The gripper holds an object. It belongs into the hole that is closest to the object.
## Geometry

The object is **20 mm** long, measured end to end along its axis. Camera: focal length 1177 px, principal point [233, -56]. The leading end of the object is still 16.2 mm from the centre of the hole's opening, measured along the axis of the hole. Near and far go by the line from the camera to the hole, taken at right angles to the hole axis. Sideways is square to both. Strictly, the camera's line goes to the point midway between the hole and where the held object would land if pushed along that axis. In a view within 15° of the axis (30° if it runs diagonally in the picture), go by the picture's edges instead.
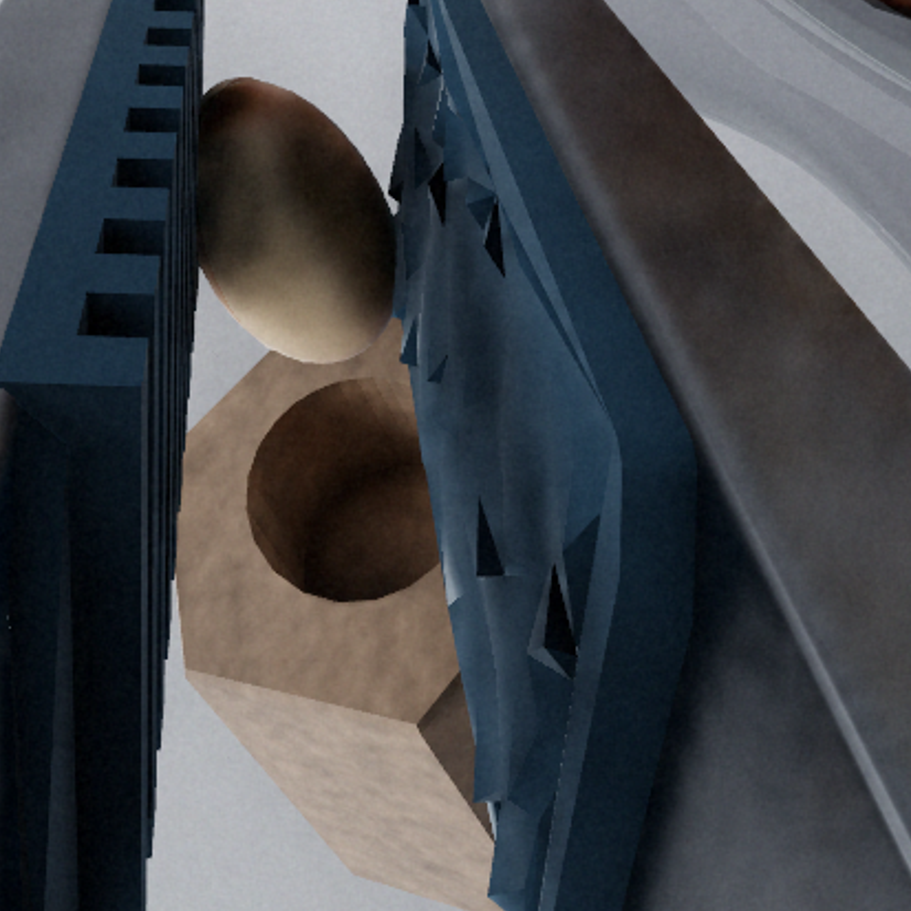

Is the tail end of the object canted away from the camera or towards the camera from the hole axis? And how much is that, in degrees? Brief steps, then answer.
If it were straight, the object would be seen about 42° from end-on
It's seen about 49° from end-on
Its tail end leans 49 - 42 = 7° away from the camera, so its leading end points towards the camera
So: 7° away
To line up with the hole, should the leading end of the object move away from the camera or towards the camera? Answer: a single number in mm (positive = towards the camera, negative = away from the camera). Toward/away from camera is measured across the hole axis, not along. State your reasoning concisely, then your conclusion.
Leading end at [341, 339], hole at [353, 482]
Gap along the axis ≈ 16.2 mm
Pushed straight in, it lands at [416, 476]
Its miss has a component of 29.2 px towards the camera
Scale that way ≈ 12.28 px/mm
Offset = 29.2 / 12.28 = 2.4 mm
So: -2.4
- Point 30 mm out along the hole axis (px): [190, 209]
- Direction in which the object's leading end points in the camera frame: [0.37, 0.85, 0.37]
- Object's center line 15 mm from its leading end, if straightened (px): [256, 183]
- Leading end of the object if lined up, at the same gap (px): [273, 348]
